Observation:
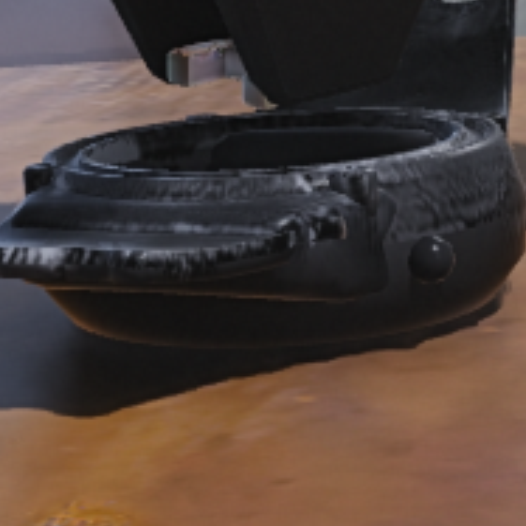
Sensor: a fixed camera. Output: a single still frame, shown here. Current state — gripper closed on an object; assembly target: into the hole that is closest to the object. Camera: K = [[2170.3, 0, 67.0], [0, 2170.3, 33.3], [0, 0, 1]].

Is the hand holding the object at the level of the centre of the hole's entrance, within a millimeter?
no
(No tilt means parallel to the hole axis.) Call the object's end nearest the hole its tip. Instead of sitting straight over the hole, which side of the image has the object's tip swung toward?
Left
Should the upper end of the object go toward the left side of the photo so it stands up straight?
Yes
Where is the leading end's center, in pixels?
(257, 86)
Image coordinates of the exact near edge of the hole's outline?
(272, 168)
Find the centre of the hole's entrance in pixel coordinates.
(269, 140)
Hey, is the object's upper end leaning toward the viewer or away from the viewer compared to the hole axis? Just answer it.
toward
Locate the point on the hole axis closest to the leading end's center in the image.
(265, 87)
